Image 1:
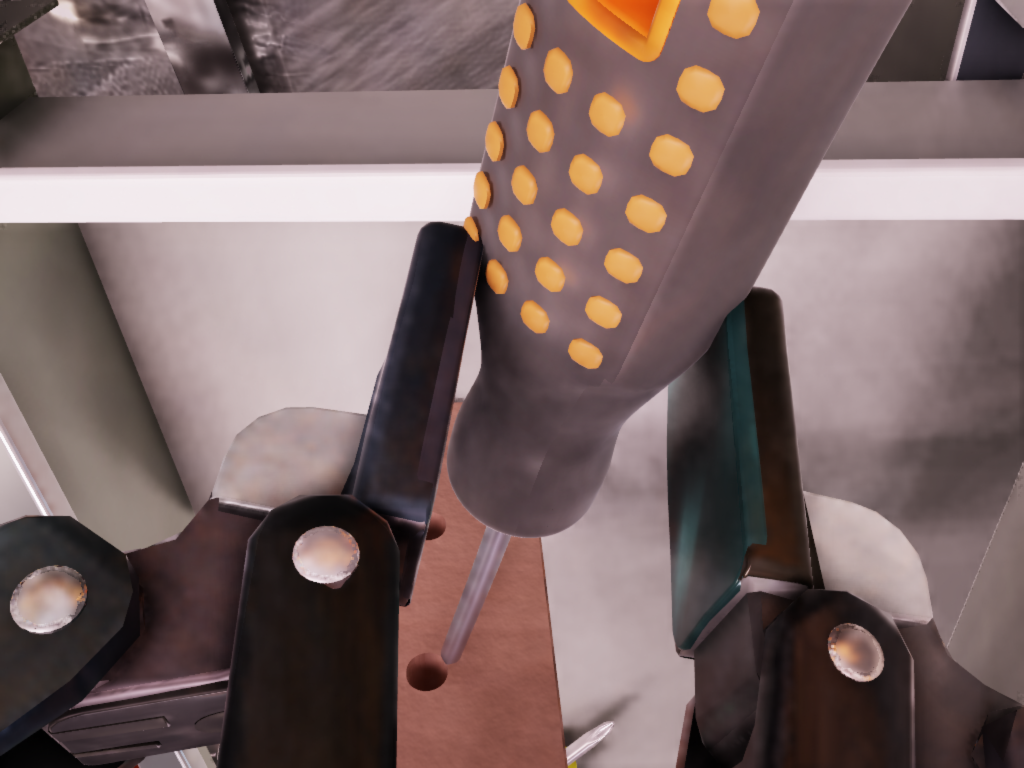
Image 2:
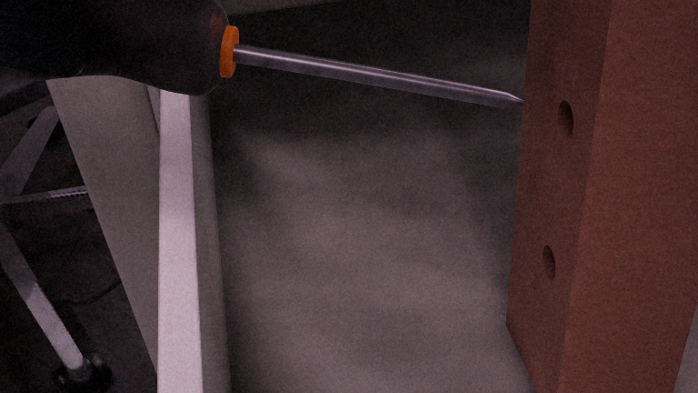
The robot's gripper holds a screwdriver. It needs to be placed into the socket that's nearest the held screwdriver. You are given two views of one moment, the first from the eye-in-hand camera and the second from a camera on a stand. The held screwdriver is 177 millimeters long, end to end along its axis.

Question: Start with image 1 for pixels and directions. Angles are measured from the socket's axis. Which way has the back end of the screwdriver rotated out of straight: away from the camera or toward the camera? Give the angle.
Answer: Toward the camera, 13°
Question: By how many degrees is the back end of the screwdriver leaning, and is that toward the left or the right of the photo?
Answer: 10°, toward the right.
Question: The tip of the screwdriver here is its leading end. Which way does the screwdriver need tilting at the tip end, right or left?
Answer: Right
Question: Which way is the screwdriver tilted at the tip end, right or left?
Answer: Left
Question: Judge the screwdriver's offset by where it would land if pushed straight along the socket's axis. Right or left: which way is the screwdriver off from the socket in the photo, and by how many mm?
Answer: Right, 4.6 mm
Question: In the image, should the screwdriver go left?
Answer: Yes
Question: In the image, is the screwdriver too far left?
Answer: No
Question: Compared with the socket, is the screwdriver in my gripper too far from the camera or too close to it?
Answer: It's too close to the camera.
